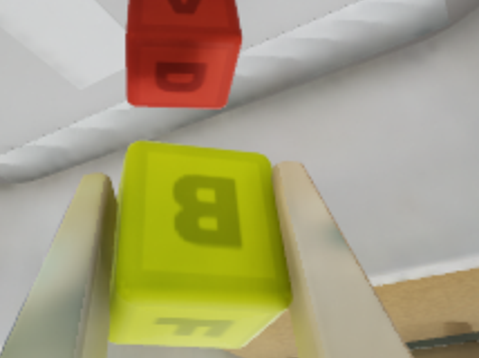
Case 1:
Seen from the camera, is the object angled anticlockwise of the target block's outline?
No

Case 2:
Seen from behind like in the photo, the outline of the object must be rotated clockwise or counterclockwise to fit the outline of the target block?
counterclockwise

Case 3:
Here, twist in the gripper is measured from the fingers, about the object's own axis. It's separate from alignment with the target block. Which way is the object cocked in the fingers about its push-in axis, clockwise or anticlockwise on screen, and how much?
clockwise, 16°

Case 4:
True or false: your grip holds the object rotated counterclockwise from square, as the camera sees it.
False

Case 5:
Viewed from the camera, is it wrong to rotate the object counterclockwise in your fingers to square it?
No
